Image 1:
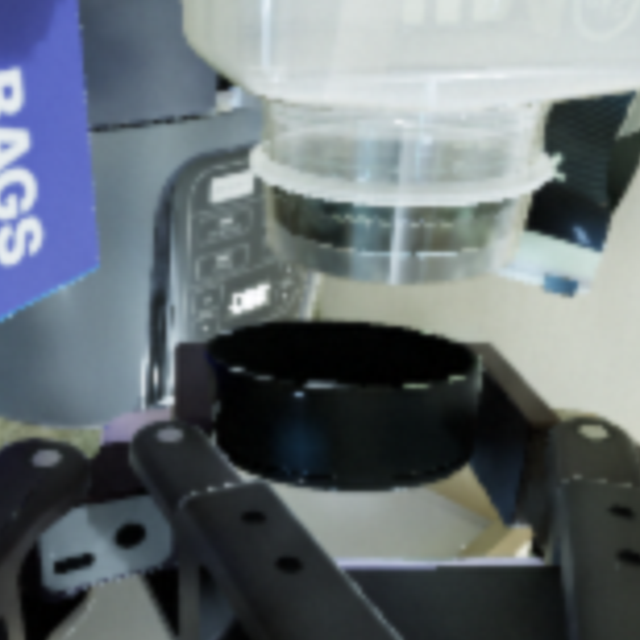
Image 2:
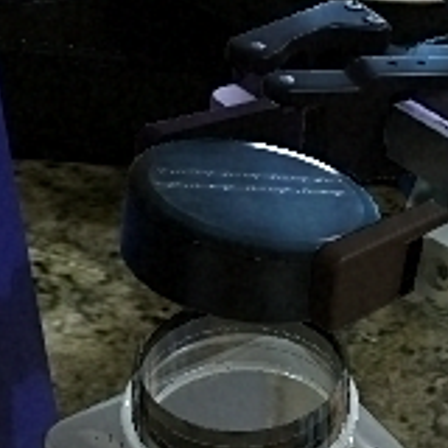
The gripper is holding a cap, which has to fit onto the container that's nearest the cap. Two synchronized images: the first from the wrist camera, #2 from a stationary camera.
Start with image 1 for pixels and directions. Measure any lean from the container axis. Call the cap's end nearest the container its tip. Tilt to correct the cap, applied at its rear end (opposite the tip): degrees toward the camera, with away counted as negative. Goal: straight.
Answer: -12°
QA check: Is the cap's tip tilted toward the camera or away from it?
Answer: The tip is tilted 12° away from the camera.
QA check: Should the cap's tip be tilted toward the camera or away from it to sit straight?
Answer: The tip should be tilted 12° toward the camera.
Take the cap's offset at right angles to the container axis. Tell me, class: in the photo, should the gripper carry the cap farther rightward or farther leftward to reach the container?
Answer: It should carry it farther rightward.
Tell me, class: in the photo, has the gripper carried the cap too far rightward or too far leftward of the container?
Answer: It has carried it too far leftward.
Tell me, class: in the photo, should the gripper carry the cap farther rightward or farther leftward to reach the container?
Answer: It should carry it farther rightward.
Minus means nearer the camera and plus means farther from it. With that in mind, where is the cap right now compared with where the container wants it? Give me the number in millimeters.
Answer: -11.2 mm
